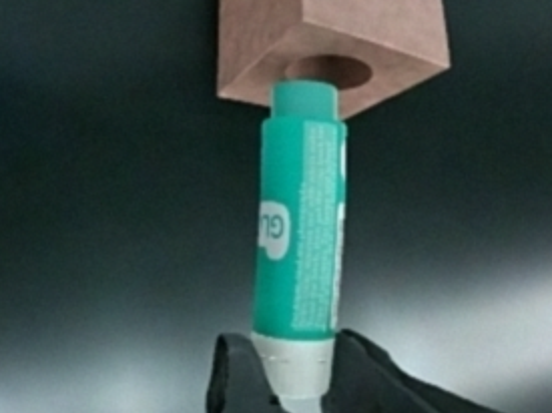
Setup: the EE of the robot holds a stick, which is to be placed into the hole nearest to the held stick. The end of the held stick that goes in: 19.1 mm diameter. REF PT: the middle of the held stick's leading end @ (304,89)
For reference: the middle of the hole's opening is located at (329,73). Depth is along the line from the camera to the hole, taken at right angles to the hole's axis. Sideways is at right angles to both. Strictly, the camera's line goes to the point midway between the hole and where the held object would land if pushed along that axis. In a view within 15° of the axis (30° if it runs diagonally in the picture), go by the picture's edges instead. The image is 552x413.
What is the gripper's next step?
Tilt the stick's back end 8 degrees nearer to the camera, pivoting on its leading end. Move the stick 6.1 mm to the right and 5.4 mm further from the camera. Then slide it straight in.
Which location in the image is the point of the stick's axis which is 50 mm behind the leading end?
(295,308)
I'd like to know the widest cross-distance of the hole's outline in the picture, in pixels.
88 px
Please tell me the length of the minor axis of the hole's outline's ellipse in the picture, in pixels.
36 px
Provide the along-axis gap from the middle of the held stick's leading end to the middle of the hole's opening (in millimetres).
6.4 mm
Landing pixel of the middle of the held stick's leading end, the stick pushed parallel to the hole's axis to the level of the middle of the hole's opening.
(303,64)
